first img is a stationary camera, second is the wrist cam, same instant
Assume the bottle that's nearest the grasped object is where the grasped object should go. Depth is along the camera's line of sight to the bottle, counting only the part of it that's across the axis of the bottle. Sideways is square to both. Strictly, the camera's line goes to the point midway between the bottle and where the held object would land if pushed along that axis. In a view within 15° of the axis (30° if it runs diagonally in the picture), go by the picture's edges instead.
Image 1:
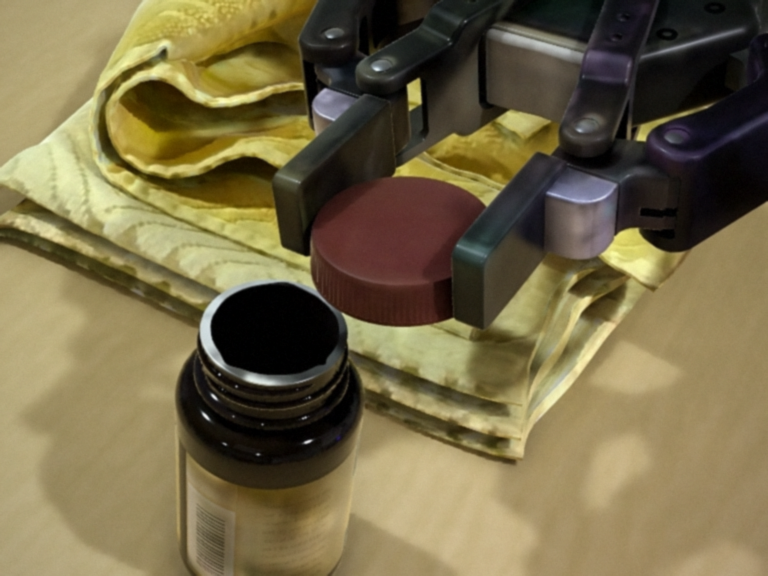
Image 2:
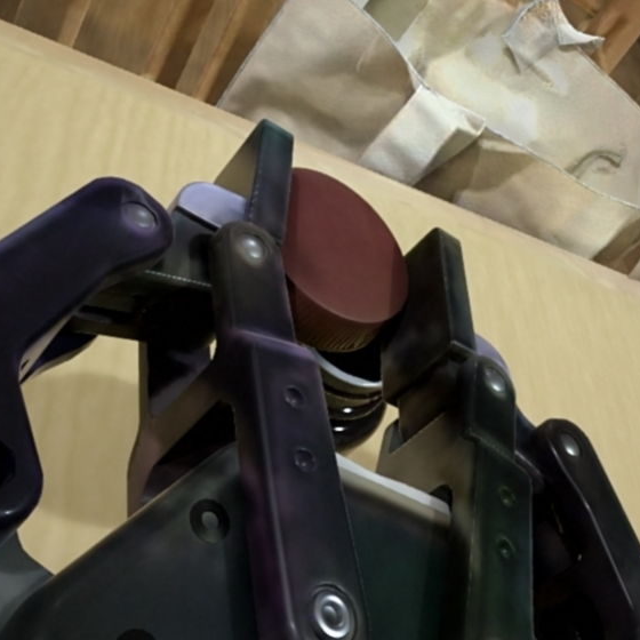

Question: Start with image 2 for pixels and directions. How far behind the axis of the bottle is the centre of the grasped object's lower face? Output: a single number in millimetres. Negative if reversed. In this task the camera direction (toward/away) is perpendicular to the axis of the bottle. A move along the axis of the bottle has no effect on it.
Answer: -22.3

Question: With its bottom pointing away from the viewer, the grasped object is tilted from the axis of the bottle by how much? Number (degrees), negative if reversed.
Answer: -4

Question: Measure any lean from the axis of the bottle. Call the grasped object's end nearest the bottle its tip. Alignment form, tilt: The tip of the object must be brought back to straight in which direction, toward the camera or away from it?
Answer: The tip must be brought back 4° away from the camera.
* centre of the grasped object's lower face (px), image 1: (404, 266)
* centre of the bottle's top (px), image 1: (274, 329)
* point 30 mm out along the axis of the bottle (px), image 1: (280, 233)
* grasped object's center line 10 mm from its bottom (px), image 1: (403, 229)
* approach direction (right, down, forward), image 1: [-0.10, 0.72, 0.68]
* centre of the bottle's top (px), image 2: (353, 326)
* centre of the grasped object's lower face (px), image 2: (308, 268)
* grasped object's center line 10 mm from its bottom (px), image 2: (335, 242)
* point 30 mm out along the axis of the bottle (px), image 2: (414, 256)
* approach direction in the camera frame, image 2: [-0.51, 0.64, 0.57]
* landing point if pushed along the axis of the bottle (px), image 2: (259, 332)
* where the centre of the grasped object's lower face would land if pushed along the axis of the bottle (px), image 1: (392, 345)

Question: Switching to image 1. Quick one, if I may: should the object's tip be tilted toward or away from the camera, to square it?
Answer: Away
